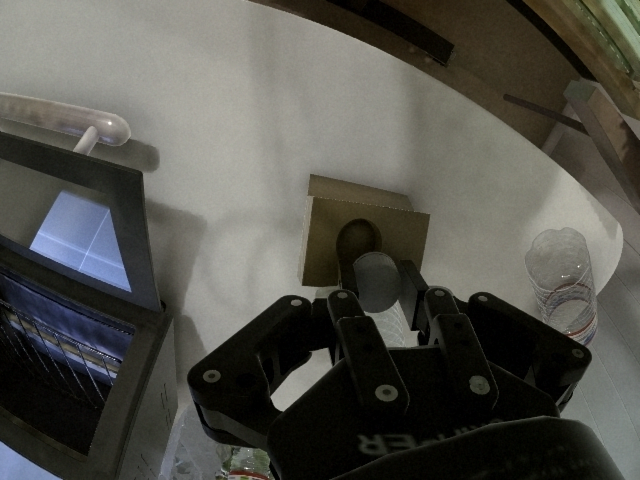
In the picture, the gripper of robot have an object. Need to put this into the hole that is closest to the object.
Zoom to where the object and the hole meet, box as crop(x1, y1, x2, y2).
crop(290, 170, 450, 330)
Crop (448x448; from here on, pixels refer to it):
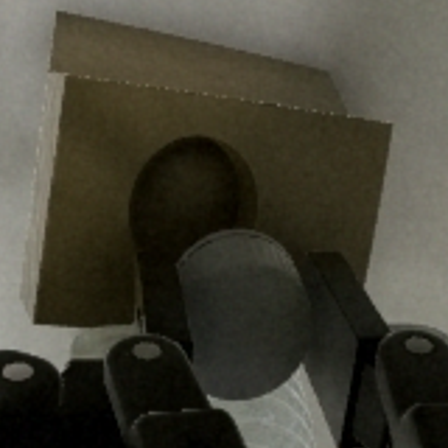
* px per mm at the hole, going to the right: 4.6
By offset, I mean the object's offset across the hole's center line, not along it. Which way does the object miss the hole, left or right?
right
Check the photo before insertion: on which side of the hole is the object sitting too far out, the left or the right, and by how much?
The right, 5.7 mm
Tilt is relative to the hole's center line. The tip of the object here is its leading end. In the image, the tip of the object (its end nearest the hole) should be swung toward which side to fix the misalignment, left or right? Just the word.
left
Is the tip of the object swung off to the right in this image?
Yes.
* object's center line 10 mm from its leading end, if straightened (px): (251, 311)
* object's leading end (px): (232, 297)
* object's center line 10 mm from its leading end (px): (239, 319)
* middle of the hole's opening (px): (194, 209)
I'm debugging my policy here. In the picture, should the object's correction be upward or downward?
Upward
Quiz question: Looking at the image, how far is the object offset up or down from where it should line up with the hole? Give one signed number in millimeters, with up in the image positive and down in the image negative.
-16.6 mm
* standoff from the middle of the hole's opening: 8.6 mm
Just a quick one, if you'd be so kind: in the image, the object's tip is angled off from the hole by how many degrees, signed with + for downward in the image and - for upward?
-9°
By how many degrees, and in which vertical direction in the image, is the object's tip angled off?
9° up
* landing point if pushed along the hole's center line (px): (218, 286)
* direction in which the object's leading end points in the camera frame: [0.02, -0.32, 0.95]
